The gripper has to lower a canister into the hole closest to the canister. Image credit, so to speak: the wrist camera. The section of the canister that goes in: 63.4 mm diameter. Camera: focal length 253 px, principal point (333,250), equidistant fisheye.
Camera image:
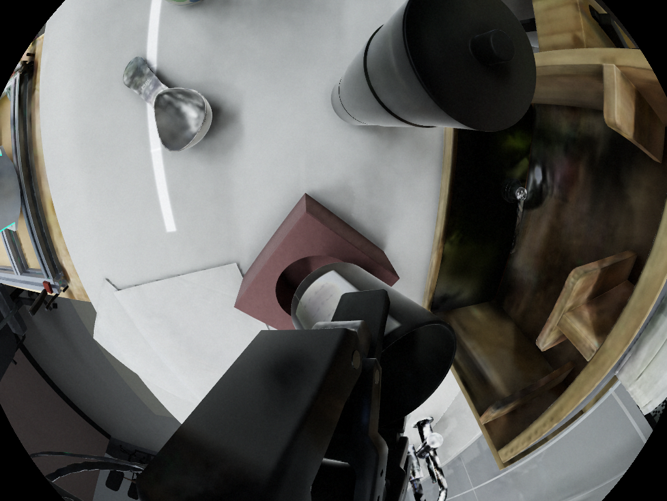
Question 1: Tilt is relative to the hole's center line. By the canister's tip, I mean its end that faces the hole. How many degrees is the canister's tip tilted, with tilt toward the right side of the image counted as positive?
-18°
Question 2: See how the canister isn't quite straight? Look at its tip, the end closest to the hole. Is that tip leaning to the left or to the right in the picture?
Left
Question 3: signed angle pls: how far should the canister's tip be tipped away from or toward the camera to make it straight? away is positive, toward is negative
-9°
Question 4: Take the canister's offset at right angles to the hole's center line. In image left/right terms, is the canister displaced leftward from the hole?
No
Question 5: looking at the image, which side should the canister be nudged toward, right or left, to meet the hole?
left
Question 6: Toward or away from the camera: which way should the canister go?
Away from the camera
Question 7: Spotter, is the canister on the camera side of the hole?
Yes
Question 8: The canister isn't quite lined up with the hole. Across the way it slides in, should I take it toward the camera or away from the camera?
away
